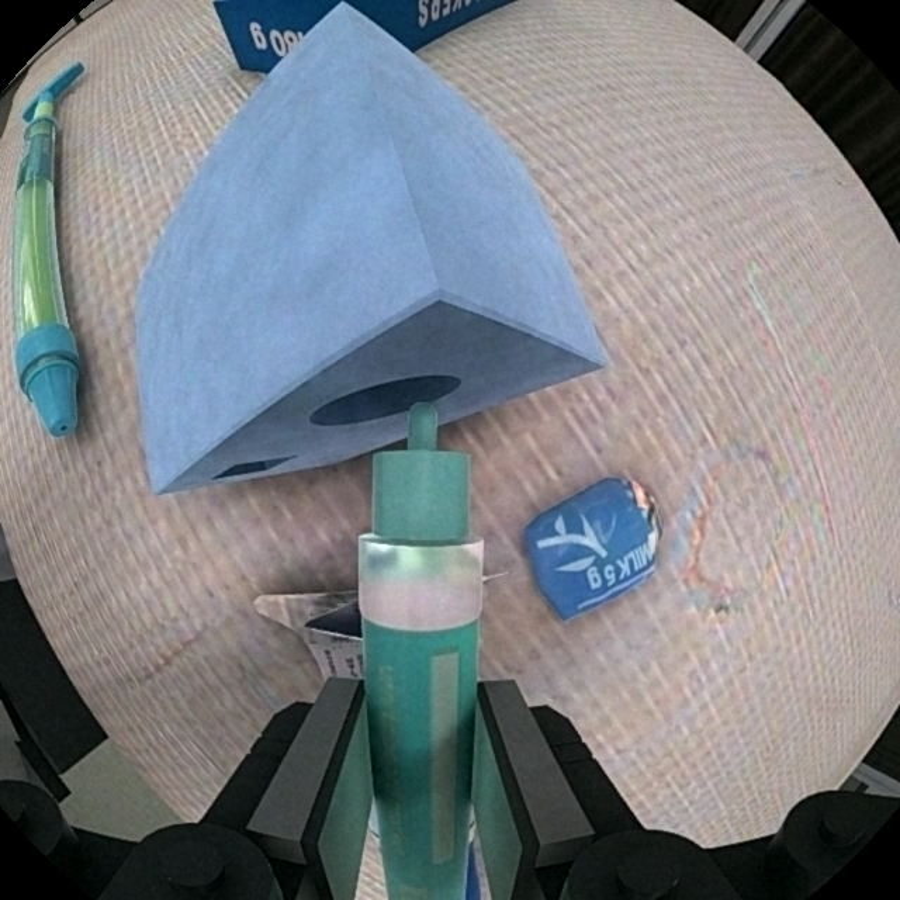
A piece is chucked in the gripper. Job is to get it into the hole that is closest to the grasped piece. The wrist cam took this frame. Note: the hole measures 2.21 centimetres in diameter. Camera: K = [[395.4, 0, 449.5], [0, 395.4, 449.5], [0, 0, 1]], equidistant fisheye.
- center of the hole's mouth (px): [385, 402]
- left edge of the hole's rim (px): [312, 423]
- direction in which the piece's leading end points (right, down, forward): [0.01, -0.99, 0.10]
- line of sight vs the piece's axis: 77 degrees
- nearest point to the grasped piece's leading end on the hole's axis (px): [387, 410]
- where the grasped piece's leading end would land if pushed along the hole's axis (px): [421, 394]

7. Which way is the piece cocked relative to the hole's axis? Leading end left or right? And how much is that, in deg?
16 degrees right

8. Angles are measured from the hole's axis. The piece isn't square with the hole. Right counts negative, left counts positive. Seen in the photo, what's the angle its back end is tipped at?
16°

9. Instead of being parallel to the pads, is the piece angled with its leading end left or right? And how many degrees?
0 degrees

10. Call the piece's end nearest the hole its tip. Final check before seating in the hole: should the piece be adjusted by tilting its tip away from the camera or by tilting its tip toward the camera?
It should be adjusted by tilting its tip 2° toward the camera.

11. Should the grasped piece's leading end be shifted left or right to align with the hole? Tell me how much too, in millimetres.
5 mm left

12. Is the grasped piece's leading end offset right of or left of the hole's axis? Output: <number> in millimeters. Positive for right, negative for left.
5
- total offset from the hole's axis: 5 mm
